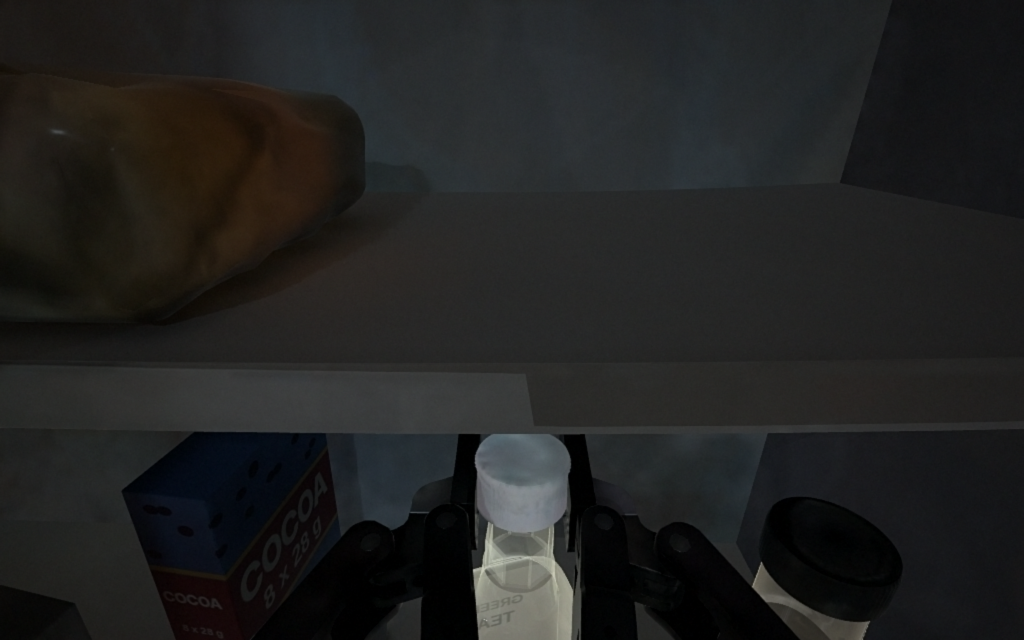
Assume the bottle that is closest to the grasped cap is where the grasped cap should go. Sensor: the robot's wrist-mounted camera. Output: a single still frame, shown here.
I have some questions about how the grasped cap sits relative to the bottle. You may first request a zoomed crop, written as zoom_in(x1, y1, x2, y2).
zoom_in(420, 400, 610, 590)
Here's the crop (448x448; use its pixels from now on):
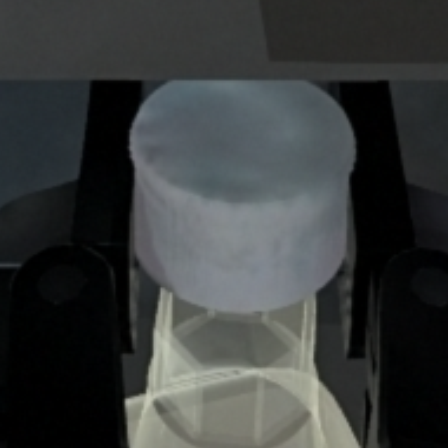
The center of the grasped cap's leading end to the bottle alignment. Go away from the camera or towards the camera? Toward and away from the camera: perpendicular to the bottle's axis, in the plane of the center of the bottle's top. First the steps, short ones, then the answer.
Leading end at (238, 228), bottle at (236, 309)
Gap along the axis ≈ 19.5 mm
Pushed straight on, it lands at (233, 332)
Its miss has a component of 23.0 px towards the camera
Scale that way ≈ 5.45 px/mm
Offset = 23.0 / 5.45 = 4.2 mm
So: Away
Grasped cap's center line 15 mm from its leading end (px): (242, 138)
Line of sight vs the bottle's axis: 44°
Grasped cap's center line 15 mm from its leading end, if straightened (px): (243, 140)
